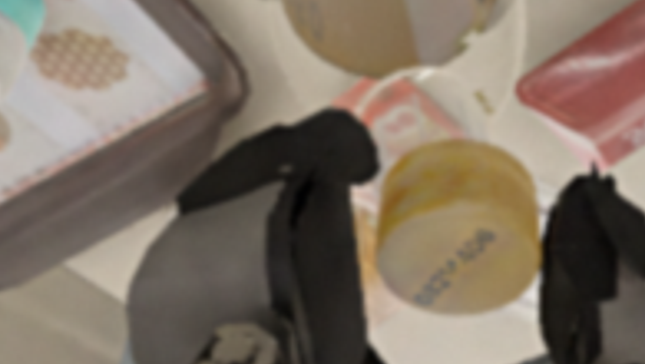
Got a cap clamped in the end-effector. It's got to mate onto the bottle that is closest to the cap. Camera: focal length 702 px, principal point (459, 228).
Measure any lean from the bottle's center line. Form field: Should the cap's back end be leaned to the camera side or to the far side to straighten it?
The back end should be leaned 3° to the far side.
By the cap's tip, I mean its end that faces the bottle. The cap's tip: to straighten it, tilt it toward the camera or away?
Toward, by 3°.
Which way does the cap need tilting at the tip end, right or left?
Left
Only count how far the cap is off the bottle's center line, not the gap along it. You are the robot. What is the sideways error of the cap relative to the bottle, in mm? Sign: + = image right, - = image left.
+3.4 mm
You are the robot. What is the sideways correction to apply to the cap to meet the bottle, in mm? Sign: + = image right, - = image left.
-3.4 mm
